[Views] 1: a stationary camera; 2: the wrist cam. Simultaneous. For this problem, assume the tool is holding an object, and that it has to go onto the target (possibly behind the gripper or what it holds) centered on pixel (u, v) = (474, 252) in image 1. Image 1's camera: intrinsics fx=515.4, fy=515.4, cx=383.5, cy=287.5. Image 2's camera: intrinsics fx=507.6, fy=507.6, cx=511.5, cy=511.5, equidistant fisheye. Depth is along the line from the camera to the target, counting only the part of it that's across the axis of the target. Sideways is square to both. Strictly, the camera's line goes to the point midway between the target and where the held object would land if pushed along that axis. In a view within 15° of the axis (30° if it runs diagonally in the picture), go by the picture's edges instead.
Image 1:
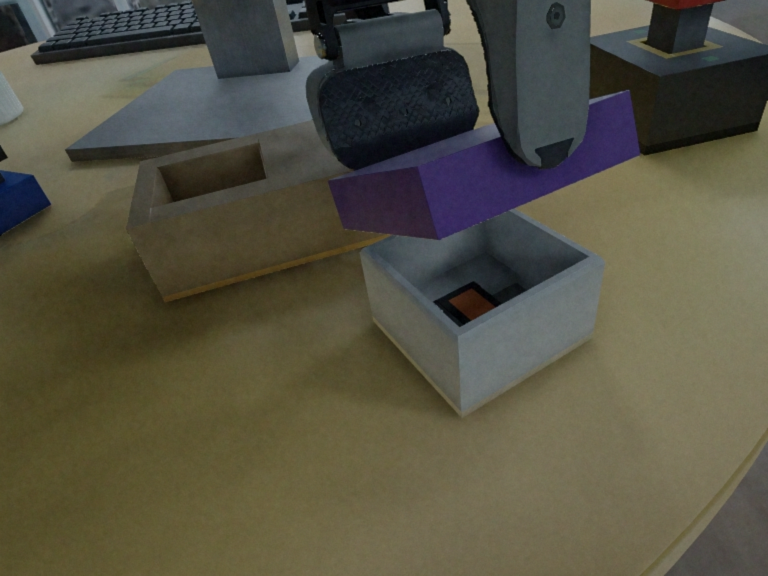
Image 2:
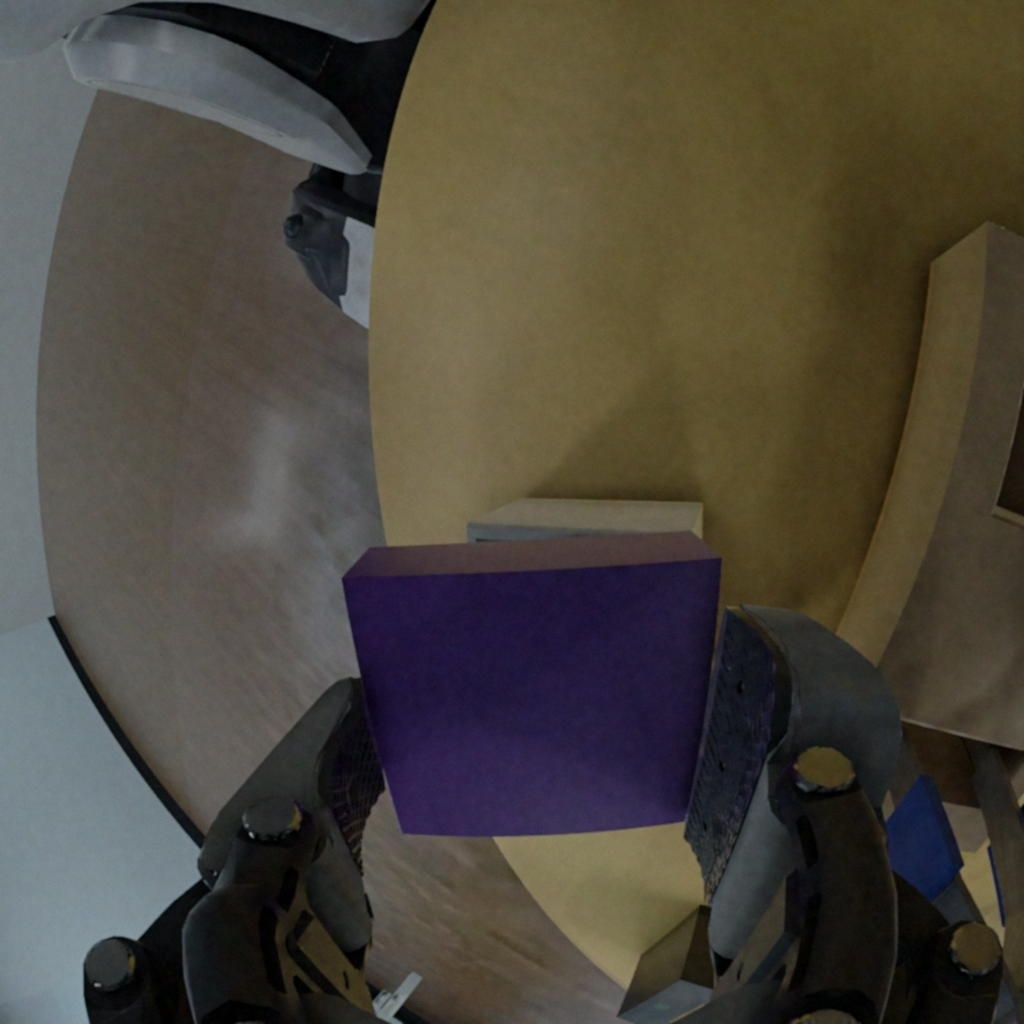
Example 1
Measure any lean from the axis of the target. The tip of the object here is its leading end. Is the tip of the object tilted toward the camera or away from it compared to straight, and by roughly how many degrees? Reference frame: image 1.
Toward the camera, 20.7°

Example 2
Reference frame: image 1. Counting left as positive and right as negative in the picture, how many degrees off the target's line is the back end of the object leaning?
12.7°

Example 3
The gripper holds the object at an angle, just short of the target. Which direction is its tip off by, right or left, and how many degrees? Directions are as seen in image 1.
Right, 12.7 degrees

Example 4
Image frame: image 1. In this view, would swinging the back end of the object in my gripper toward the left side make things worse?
Yes
